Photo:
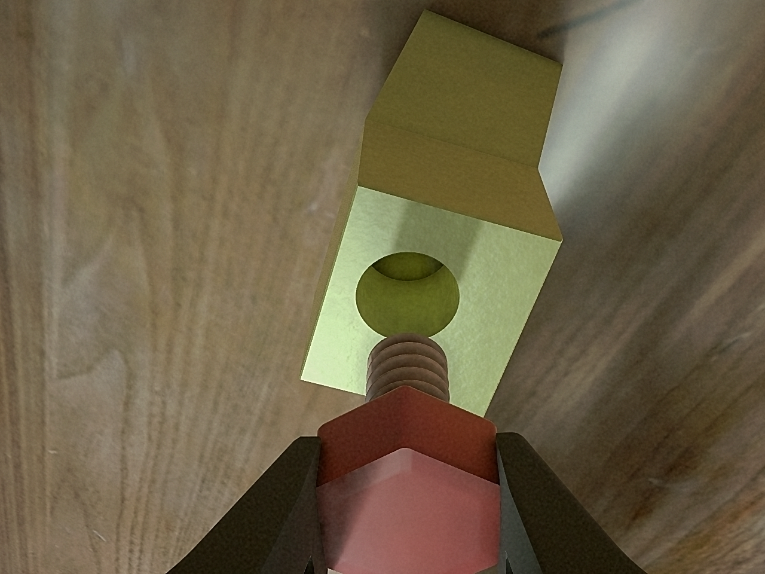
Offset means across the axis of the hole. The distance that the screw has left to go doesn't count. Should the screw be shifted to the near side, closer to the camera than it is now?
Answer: Yes
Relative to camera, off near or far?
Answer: Far
